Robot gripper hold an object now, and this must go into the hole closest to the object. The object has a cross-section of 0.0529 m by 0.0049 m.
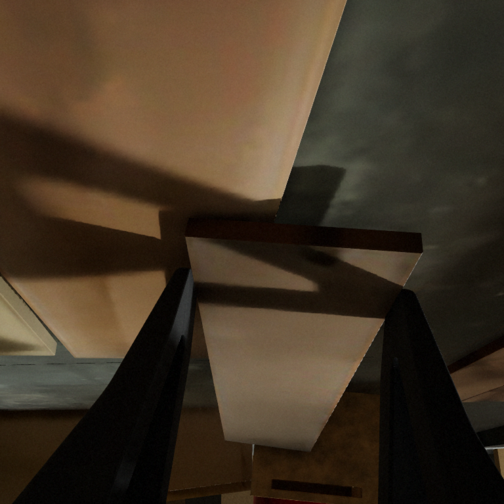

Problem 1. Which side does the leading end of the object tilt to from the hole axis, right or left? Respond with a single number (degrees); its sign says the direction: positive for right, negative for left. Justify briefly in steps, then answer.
Leading end at (267, 442)
50 mm back along its center line: (270, 423)
If it were straight, that would be at (269, 434)
The difference has a component of 1.0 px right
At about 1.91 px/mm, that's 1.0 / 1.91 = 0.5 mm
Its tail end leans asin(0.5 / 50) = 1° that way, so its leading end points left
=> -1
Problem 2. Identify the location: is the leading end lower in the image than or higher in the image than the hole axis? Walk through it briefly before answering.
Leading end at (267, 442), hole at (316, 488)
Gap along the axis ≈ 1.1 mm
Pushed straight in, it lands at (267, 442)
Its miss has a component of 46.2 px up in the image
Scale that way ≈ 1.82 px/mm
Offset = 46.2 / 1.82 = 25.4 mm
=> Higher
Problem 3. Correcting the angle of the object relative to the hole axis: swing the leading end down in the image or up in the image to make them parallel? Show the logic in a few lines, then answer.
Leading end at (267, 442)
50 mm back along its center line: (270, 423)
If it were straight, that would be at (269, 434)
The difference has a component of 10.7 px up in the image
At about 2.05 px/mm, that's 10.7 / 2.05 = 5.2 mm
Its tail end leans asin(5.2 / 50) = 6° that way, so its leading end points down in the image
=> Up
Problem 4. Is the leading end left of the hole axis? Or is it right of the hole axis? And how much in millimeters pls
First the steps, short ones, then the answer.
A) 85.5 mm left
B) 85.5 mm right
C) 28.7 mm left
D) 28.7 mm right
Leading end at (267, 442), hole at (316, 488)
Gap along the axis ≈ 1.1 mm
Pushed straight in, it lands at (267, 442)
Its miss has a component of 47.3 px left
Scale that way ≈ 1.65 px/mm
Offset = 47.3 / 1.65 = 28.7 mm
=> C
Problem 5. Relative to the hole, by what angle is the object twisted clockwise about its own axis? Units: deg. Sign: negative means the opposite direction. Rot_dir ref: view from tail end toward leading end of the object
2
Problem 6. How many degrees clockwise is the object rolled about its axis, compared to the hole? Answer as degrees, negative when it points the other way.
2
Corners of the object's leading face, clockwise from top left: (225, 432), (310, 443), (310, 452), (224, 440)
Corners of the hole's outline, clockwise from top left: (271, 478), (362, 487), (362, 498), (271, 489)
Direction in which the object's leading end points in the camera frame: [0.00, 0.55, 0.84]
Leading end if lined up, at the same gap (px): (316, 488)
